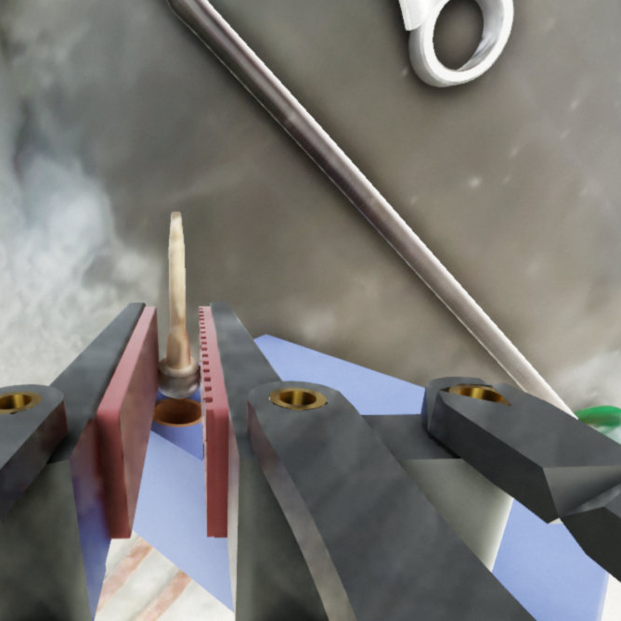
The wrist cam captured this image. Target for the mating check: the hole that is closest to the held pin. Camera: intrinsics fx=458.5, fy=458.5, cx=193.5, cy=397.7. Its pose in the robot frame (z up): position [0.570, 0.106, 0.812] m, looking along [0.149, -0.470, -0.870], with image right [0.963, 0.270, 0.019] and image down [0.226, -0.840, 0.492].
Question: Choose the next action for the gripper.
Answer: Swing the held pin's rear end 11 degrees away from the viewer, pivoting on its leading end. Move the held pin 4.9 mm toward the viewer. Then guide it straight in.
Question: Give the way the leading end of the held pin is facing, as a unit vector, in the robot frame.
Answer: [0.26, -0.95, -0.19]
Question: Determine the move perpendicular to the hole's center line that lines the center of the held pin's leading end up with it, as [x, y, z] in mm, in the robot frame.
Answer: [-0.2, 0.0, 4.9]
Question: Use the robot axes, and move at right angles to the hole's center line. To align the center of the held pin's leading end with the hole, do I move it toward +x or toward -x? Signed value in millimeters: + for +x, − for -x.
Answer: -0.2
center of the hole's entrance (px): [177, 411]
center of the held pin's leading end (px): [179, 391]
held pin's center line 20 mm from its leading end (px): [178, 331]
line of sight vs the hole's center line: 59 degrees
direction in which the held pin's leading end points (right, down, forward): [-0.01, 0.76, 0.65]
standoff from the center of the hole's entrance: 3.9 mm
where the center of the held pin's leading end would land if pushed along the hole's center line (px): [178, 402]
